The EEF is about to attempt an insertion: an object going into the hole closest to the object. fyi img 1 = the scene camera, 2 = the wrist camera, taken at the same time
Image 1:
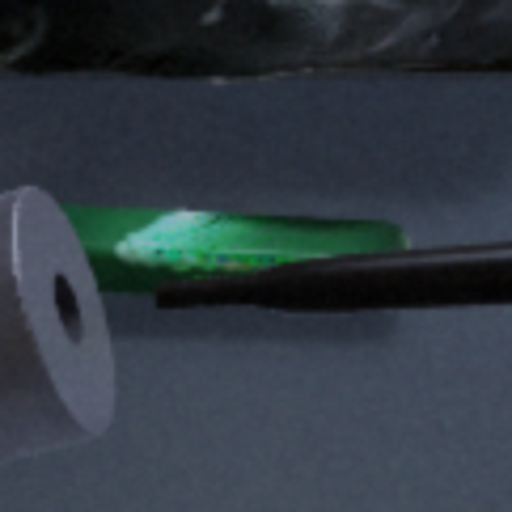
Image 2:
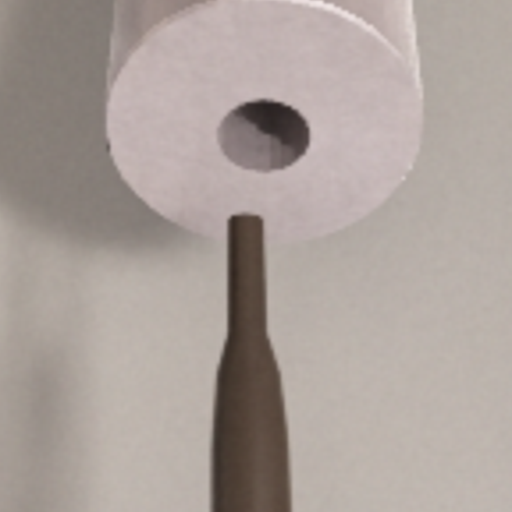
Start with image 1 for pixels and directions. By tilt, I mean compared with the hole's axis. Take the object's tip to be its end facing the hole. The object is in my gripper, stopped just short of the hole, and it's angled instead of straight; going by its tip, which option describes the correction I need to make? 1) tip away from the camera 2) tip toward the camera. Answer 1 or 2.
1
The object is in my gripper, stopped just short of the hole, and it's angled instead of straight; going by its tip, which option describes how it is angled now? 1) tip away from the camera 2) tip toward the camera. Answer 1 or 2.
2
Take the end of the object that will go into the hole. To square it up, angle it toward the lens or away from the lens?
Away from the lens
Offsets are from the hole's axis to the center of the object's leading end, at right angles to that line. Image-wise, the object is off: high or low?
Low
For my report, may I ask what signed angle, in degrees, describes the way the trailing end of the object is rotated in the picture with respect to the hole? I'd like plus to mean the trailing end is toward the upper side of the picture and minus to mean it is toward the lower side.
-12°
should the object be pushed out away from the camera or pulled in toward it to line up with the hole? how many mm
pushed out away from the camera, 1.2 mm
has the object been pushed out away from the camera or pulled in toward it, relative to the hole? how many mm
pulled in toward the camera, 1.2 mm
